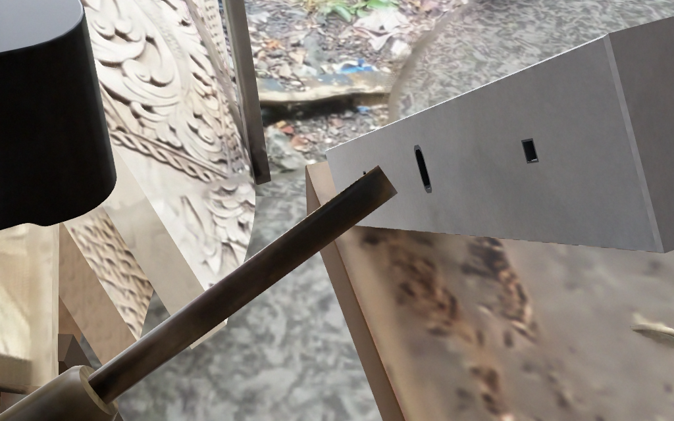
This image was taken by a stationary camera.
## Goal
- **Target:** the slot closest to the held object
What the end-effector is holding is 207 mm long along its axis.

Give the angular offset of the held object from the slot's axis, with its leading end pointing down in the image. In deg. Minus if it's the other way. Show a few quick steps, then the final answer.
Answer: Leading end at (387, 178)
50 mm back along its center line: (229, 294)
If it were straight, that would be at (196, 234)
The difference has a component of 68.4 px down in the image
At about 4.04 px/mm, that's 68.4 / 4.04 = 16.9 mm
Its tail end leans asin(16.9 / 50) = 20° that way, so its leading end points up in the image
Final answer: -20
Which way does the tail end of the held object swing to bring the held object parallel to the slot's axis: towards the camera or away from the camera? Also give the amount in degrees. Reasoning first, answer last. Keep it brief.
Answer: If it were straight, the held object would be seen about 74° from end-on
It's seen about 83° from end-on
Its tail end leans 83 - 74 = 9° away from the camera, so its leading end points towards the camera
Final answer: towards, 9 degrees
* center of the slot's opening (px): (422, 169)
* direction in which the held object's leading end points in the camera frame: [0.81, -0.59, 0.05]
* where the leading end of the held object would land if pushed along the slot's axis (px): (422, 168)
